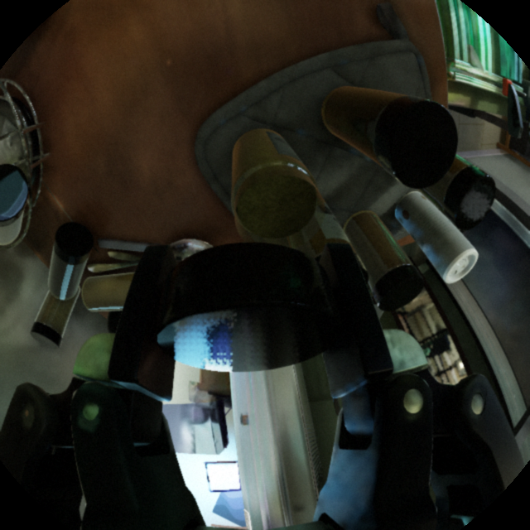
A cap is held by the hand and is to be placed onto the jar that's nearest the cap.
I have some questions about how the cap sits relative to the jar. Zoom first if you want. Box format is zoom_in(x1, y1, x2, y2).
zoom_in(60, 100, 390, 430)
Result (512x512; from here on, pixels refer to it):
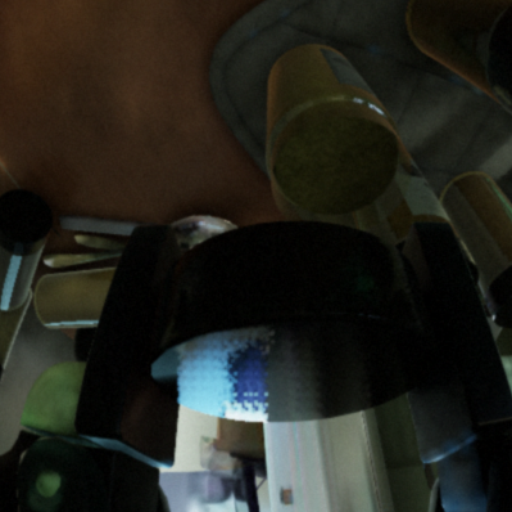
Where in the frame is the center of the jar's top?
(338, 166)
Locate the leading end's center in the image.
(290, 313)
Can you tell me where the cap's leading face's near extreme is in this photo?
(255, 222)
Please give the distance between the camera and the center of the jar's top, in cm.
10.6 cm
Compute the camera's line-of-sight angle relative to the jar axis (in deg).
33
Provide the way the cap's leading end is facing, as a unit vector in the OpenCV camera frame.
[-0.10, -0.76, 0.64]
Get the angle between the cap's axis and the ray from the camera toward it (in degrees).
59
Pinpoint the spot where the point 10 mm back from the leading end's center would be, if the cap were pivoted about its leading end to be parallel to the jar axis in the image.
(294, 366)
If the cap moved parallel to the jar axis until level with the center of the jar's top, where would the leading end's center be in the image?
(280, 152)
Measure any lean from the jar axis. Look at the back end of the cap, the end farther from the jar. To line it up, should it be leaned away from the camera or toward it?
Toward it
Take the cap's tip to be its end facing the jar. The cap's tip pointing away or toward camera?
toward
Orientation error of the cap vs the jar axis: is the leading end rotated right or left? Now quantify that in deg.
1° right
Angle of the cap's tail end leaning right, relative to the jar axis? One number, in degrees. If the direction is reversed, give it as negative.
-1
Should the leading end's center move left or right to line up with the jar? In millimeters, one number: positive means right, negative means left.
15.7
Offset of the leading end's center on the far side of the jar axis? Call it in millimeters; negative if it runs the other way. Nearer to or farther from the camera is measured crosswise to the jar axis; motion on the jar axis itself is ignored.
-8.0
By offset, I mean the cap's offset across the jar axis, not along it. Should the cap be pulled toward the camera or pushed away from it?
pushed
